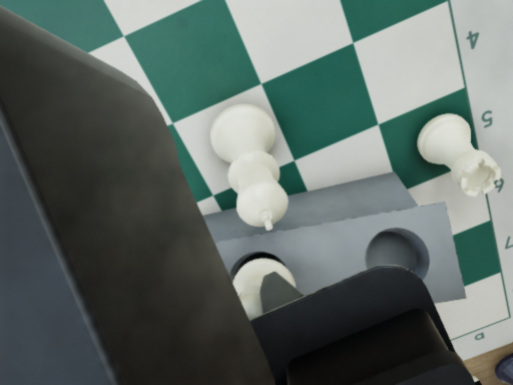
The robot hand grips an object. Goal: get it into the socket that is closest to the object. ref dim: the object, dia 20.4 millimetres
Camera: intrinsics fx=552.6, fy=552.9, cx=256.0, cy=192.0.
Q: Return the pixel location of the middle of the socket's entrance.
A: (259, 283)
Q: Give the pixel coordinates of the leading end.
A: (264, 288)
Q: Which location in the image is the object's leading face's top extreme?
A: (263, 257)
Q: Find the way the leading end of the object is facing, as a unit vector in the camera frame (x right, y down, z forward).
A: [0.12, -0.09, 0.99]
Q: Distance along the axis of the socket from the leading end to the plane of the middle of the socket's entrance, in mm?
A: Hard to tell from nearly end-on: about 0 to 17 mm. A side view would help.
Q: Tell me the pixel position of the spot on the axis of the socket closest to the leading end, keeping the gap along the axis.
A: (258, 283)
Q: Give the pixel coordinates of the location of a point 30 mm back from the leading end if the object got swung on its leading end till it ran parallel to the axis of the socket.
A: (258, 293)
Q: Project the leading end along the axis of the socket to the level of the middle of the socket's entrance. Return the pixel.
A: (265, 287)
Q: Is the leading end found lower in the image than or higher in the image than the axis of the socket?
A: lower
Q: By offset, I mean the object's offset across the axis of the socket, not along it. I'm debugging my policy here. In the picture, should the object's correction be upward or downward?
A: Upward
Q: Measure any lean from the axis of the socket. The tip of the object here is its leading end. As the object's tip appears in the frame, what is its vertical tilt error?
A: Tip tilted up
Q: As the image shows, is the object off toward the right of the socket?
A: Yes
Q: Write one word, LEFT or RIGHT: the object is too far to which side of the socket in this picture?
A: RIGHT
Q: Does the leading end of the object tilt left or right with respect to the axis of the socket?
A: right
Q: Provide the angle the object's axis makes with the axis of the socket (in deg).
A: 13°
